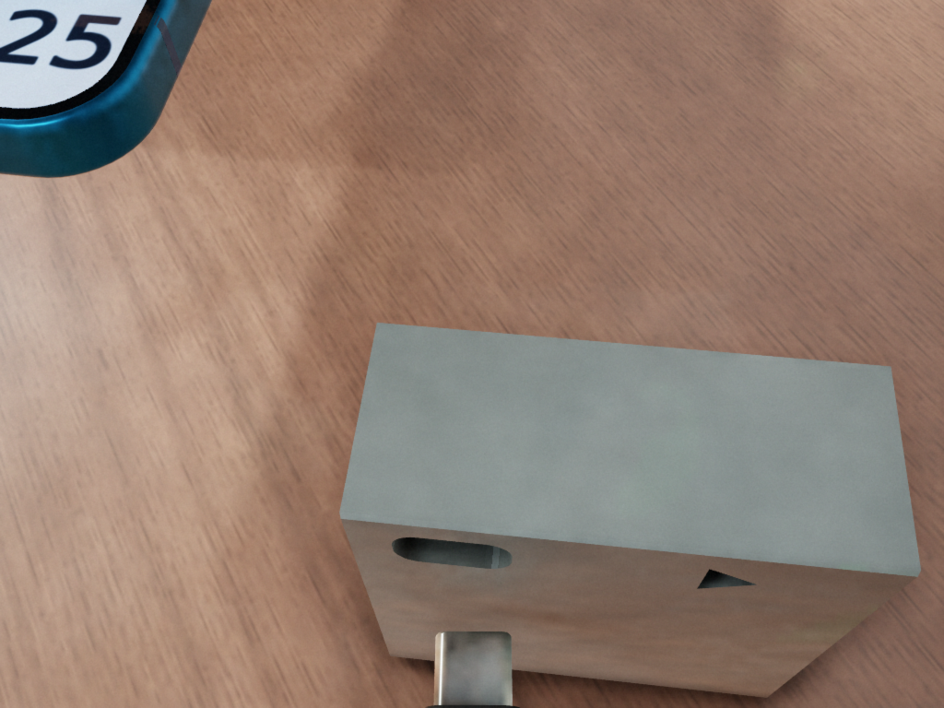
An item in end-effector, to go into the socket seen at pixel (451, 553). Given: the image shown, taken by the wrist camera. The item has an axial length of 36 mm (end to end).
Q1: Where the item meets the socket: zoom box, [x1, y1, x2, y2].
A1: [340, 478, 570, 708]
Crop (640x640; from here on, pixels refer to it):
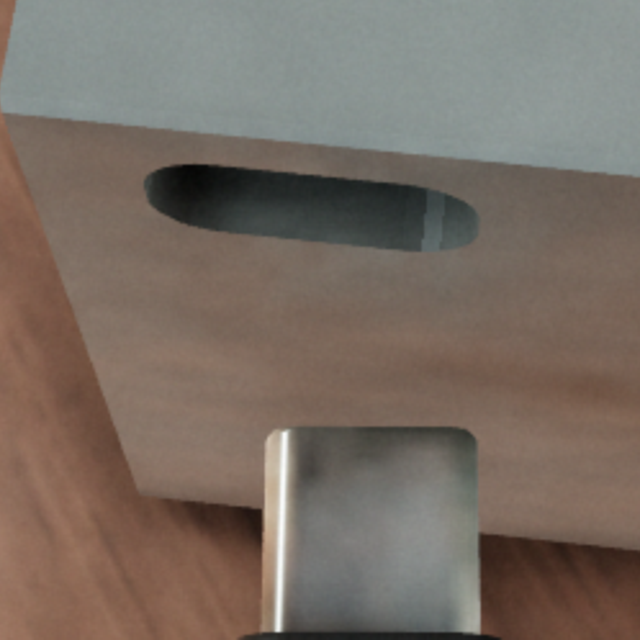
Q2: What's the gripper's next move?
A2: Tilt the item's tail end 6° left, pivoting on its leading end. Move the item 3.2 mm left and 14.0 mm toward the camera. Then push it straight in.
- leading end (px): (371,433)
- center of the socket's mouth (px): (311,209)
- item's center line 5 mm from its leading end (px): (371,564)
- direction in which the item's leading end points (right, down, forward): [0.01, -0.85, 0.53]
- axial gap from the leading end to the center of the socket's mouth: 3.9 mm
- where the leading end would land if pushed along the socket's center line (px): (382,335)
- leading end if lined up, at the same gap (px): (297,317)
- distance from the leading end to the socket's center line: 14.4 mm
